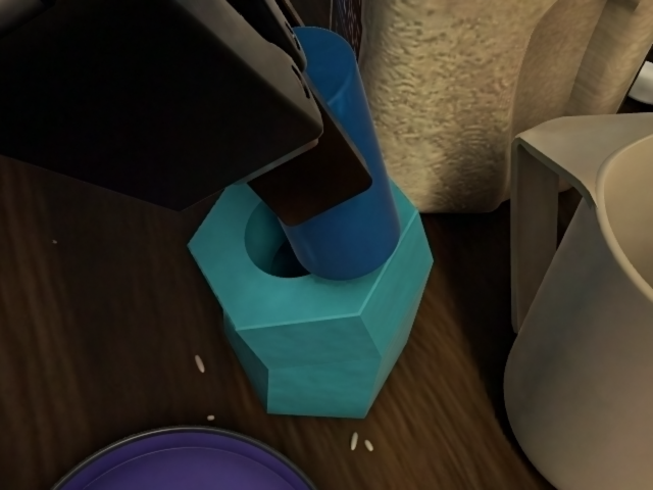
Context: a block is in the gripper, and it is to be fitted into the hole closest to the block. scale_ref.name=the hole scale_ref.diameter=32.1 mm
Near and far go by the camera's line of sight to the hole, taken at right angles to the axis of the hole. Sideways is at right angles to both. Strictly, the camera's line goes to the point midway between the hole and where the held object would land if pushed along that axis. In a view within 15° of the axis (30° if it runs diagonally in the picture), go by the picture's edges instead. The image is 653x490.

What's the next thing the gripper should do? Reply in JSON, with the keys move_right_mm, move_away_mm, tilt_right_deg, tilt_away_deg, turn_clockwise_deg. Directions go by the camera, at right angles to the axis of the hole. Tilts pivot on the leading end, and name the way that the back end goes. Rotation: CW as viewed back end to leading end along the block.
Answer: {"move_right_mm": -11.0, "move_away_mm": 12.6, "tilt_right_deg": -3, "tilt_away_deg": -3, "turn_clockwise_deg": 0}
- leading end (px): [347, 235]
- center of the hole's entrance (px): [298, 227]
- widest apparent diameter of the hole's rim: 114 px
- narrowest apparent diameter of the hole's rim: 91 px
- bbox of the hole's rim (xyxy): [244, 181, 353, 277]
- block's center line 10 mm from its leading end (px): [338, 213]
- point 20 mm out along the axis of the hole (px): [275, 187]
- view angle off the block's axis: 38°
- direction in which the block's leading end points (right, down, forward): [0.24, 0.57, 0.79]
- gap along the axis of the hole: 3.6 mm
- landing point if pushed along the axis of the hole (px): [350, 242]
